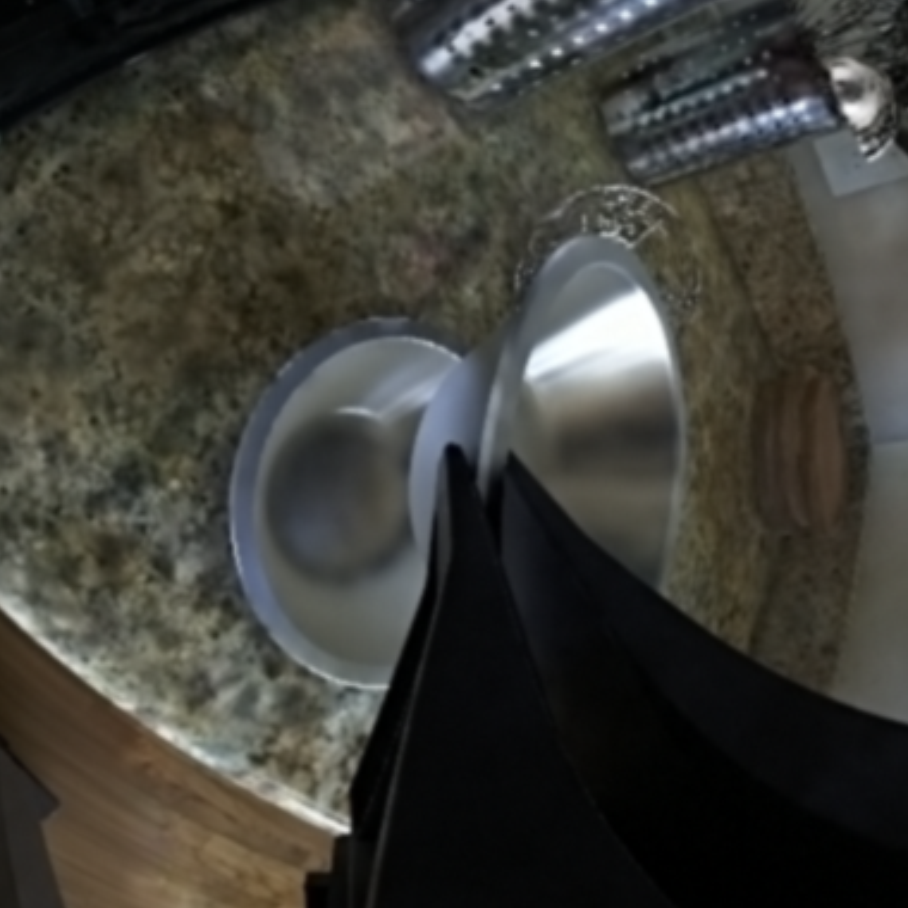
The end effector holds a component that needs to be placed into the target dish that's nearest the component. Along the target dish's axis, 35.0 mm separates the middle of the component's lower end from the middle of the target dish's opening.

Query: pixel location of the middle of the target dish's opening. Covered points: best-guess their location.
[412, 506]

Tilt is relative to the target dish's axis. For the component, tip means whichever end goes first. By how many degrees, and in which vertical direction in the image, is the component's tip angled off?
4° up

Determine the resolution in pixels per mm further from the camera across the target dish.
2.1

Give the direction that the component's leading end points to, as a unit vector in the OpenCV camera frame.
[-0.76, 0.07, 0.65]

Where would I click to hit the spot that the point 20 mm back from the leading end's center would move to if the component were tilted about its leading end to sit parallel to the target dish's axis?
[528, 474]

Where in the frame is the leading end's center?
[481, 474]

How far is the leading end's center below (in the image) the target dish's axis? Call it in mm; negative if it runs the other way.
-12.5

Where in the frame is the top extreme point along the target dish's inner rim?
[424, 339]

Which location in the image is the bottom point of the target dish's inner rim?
[401, 669]

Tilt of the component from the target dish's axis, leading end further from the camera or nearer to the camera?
nearer

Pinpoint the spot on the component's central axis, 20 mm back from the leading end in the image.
[535, 479]
